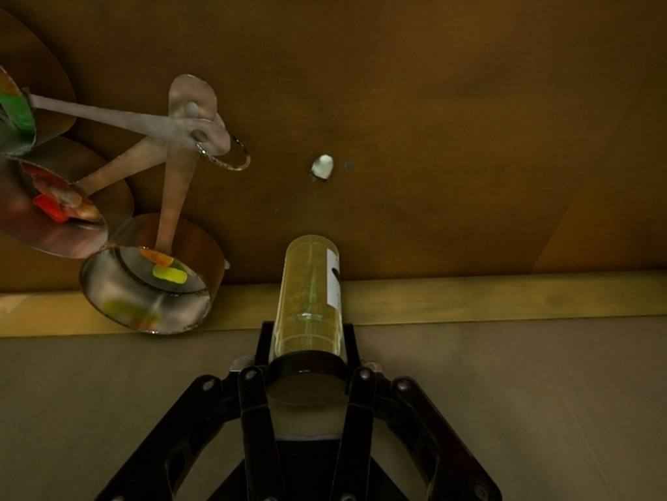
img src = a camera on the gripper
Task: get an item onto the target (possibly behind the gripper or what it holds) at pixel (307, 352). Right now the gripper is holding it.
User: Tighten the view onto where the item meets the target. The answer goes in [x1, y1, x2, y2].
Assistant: [260, 310, 380, 430]
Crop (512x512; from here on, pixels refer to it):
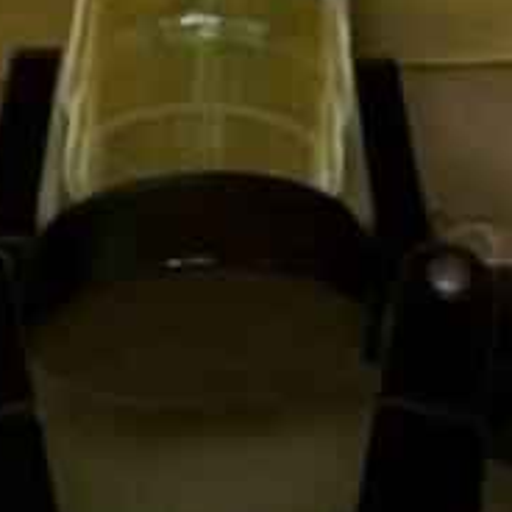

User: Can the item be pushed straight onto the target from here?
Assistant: No. Tilt the item's tail end 4° to the left, pivoting on its leading end. Move the item 2 mm nearer to the camera. Then guide it straight on.
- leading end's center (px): (200, 251)
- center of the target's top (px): (203, 179)
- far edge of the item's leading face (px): (197, 320)
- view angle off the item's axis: 65°
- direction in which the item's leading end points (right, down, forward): [-0.08, -0.68, 0.73]
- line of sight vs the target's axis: 61°
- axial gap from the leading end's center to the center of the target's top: 9 mm
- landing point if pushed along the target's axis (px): (204, 187)
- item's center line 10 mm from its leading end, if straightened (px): (197, 326)
